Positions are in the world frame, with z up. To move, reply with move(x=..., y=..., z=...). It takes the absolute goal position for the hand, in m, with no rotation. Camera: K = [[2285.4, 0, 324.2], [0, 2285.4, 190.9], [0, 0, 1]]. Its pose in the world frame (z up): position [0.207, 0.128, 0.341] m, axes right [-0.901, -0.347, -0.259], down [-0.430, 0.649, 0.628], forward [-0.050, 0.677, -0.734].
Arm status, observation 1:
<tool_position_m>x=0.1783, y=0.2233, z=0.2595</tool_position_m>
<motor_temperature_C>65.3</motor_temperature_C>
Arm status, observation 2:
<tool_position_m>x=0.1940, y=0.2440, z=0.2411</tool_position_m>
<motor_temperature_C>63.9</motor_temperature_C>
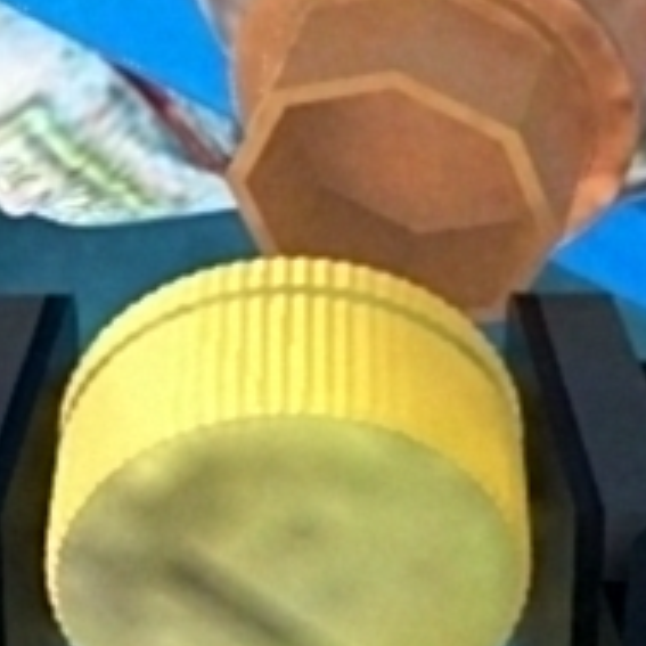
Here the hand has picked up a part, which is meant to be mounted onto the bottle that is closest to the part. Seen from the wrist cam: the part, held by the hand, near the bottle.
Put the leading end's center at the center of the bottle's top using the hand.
move(x=0.1936, y=0.2420, z=0.2188)
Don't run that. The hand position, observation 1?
x=0.1783, y=0.2233, z=0.2595
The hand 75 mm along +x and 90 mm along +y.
move(x=0.2690, y=0.3340, z=0.2411)
